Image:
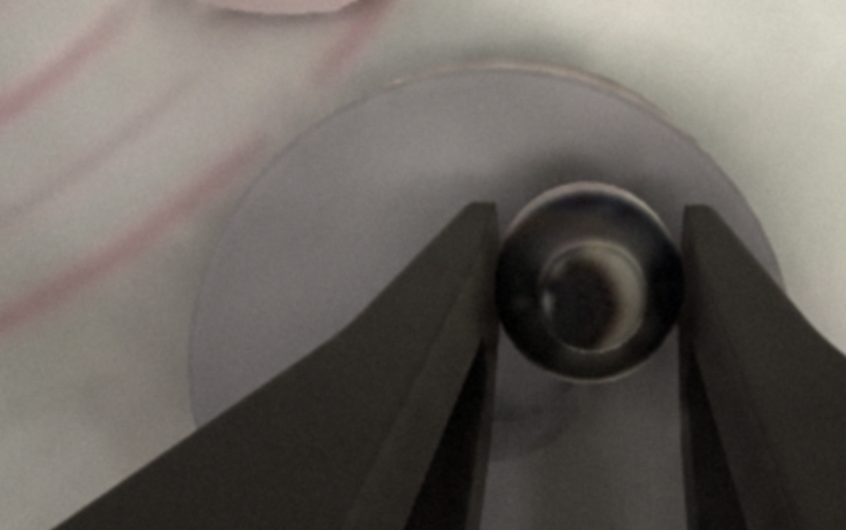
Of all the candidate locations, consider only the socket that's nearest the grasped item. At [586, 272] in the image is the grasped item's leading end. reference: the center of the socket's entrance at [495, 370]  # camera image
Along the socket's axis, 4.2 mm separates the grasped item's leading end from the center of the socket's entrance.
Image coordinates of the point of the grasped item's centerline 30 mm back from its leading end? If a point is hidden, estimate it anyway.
[592, 297]
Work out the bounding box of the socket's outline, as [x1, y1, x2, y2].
[401, 279, 589, 460]
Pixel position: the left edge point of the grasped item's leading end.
[496, 265]
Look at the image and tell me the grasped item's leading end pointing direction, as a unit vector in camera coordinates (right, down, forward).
[-0.06, 0.07, 1.00]
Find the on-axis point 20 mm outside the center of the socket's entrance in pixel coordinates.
[483, 438]
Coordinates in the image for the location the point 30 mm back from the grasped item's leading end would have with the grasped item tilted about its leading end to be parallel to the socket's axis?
[593, 357]
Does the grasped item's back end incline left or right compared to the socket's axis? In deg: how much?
Left, 1°
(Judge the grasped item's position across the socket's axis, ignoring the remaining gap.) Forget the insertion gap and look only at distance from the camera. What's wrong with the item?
Too close to the camera.
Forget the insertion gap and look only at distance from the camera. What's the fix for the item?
Move it away from the camera.
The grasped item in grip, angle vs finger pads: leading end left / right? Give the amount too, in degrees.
Left, 2°
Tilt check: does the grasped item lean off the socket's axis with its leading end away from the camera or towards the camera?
Away
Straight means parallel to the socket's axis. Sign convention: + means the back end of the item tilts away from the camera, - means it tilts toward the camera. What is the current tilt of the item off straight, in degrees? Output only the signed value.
-10
